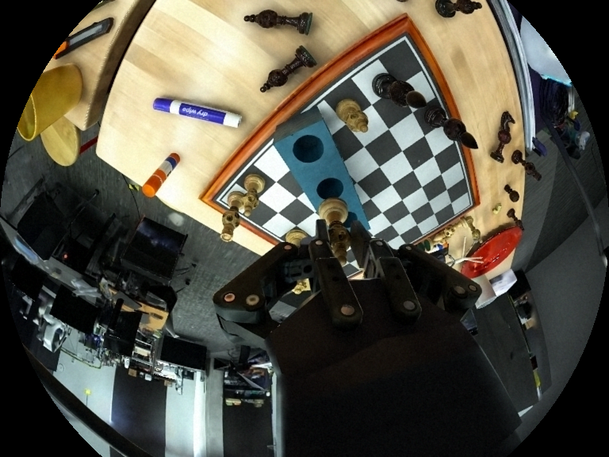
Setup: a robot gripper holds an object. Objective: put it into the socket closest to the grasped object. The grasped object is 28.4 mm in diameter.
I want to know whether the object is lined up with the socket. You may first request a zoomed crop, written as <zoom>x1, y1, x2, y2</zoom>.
<zoom>270, 170, 410, 310</zoom>
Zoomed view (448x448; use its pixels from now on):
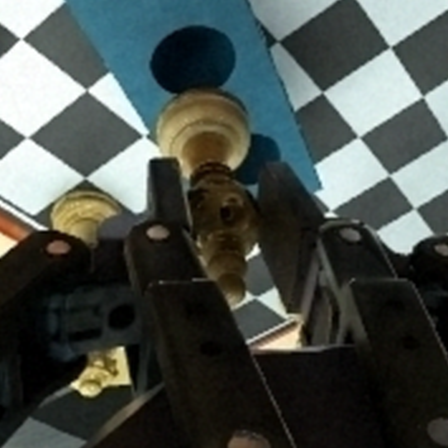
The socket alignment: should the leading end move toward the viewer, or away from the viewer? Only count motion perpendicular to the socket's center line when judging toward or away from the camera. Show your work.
Leading end at (202, 126), socket at (193, 62)
Gap along the axis ≈ 35.5 mm
Pushed straight in, it lands at (187, 57)
Its miss has a component of 5.8 px toward the viewer
Scale that way ≈ 2.37 px/mm
Offset = 5.8 / 2.37 = 2.4 mm
So: Away
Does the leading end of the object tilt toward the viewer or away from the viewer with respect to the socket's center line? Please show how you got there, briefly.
If it were straight, the object would be seen about 42° from end-on
It's seen about 35° from end-on
Its back end leans 42 - 35 = 7° toward the viewer, so its leading end points away from the viewer
So: Away
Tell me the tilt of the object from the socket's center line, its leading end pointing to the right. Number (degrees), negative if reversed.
1
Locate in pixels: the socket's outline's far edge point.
(201, 95)
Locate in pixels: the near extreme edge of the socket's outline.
(185, 26)
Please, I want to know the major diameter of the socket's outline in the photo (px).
86 px
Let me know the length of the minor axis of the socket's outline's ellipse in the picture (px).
69 px
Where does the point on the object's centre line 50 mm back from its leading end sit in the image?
(224, 244)
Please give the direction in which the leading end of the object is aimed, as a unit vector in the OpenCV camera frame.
[0.00, -0.63, 0.78]
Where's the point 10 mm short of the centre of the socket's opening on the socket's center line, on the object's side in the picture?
(198, 80)
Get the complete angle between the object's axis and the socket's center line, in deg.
8 deg
